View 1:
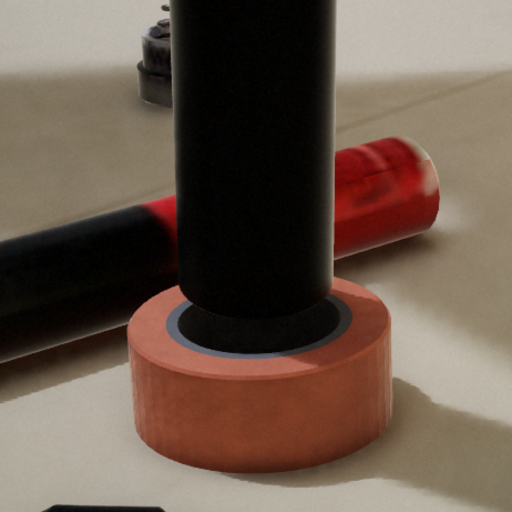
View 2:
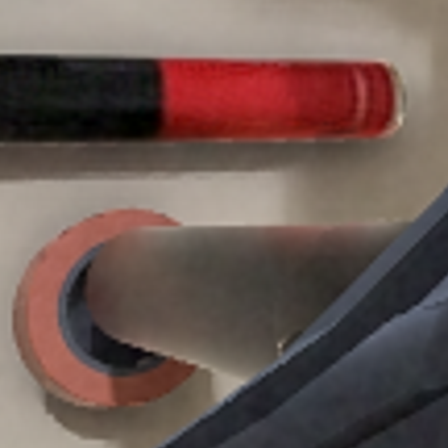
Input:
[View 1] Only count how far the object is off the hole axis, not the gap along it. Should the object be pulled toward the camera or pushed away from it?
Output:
pulled
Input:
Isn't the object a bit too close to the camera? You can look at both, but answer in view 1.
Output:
No
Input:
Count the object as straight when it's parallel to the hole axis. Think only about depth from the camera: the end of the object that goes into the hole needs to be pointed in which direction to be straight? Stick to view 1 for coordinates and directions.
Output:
Toward the camera
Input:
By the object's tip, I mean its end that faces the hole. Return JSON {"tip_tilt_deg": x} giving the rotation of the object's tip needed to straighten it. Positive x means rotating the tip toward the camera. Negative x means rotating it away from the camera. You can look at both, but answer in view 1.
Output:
{"tip_tilt_deg": 6}
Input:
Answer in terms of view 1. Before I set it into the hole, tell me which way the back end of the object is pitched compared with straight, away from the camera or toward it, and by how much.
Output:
Toward the camera by 6°
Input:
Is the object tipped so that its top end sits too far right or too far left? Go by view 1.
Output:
right
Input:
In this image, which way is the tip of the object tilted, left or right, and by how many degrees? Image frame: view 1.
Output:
Left, 2 degrees
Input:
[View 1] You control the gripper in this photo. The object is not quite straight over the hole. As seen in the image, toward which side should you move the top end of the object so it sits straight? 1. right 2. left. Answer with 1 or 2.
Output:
2
